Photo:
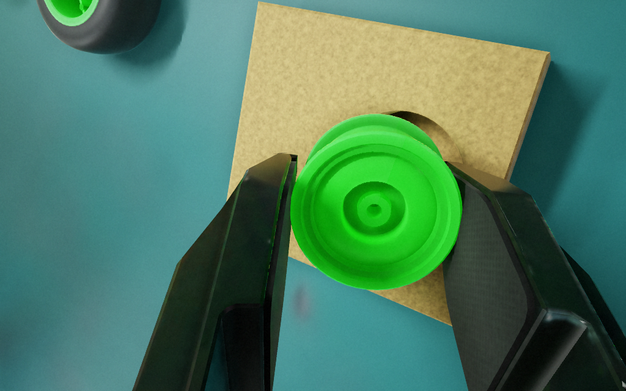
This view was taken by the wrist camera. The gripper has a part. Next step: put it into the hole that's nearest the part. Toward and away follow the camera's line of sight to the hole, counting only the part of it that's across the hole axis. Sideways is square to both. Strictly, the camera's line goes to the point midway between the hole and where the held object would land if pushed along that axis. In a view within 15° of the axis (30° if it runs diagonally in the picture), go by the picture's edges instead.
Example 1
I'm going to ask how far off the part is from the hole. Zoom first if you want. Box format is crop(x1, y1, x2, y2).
crop(230, 30, 520, 320)
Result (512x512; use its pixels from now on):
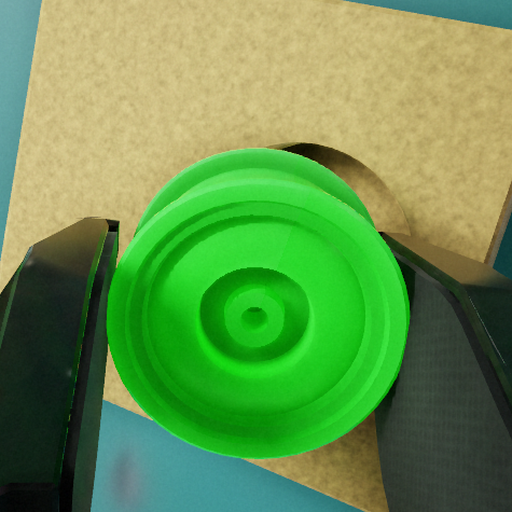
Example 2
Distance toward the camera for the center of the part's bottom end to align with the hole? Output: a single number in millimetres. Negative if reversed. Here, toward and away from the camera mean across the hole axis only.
1
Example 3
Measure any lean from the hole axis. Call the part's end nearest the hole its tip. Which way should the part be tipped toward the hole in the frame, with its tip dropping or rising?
dropping
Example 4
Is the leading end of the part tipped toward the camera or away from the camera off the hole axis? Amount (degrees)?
away, 15 deg
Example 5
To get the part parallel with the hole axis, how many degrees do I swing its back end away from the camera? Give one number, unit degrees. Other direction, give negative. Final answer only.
15
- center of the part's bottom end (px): (253, 272)
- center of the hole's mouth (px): (293, 260)
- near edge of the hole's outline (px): (403, 212)
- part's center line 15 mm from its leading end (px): (254, 311)
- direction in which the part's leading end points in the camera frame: [0.12, -0.33, 0.94]
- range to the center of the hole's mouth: 12.3 cm
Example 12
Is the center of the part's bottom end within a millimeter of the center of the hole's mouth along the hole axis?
no
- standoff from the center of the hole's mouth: 13 mm
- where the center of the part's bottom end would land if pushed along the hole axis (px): (282, 259)
